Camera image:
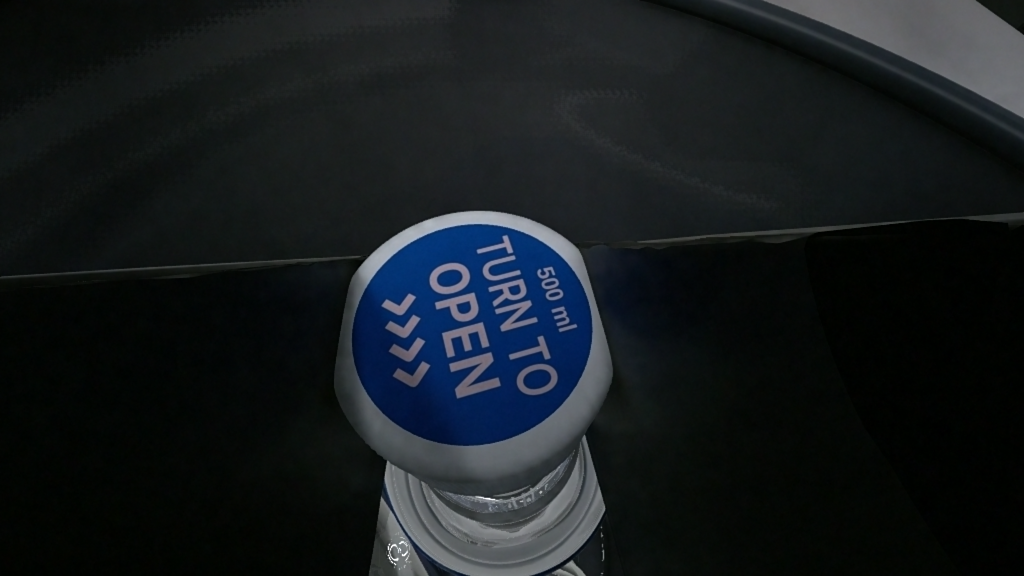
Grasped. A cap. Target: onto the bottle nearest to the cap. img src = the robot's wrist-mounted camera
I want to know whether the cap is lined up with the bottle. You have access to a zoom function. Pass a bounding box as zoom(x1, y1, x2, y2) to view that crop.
zoom(280, 220, 630, 570)
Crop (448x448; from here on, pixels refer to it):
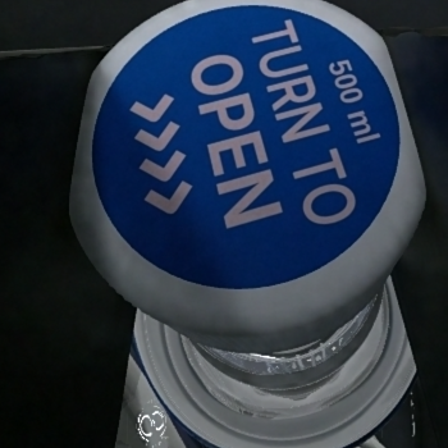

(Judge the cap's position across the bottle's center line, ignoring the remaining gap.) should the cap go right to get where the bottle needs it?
yes
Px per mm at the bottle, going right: 8.3
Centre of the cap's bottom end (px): (260, 191)
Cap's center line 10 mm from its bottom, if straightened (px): (254, 163)
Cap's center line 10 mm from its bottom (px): (253, 157)

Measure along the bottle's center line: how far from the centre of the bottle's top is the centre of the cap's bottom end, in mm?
Can't tell exactly when looking along the axis: probably 7 to 18 mm. A look from the side would settle it.

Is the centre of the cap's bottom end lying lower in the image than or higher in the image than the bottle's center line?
Higher

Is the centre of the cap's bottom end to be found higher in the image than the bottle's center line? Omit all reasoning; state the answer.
Yes
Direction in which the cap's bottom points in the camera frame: [0.01, 0.48, 0.88]

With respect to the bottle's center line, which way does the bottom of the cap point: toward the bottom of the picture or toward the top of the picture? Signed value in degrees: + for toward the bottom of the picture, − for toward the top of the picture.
+3
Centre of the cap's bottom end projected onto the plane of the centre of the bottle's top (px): (265, 212)
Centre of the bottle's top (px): (274, 248)
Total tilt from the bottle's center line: 4 deg
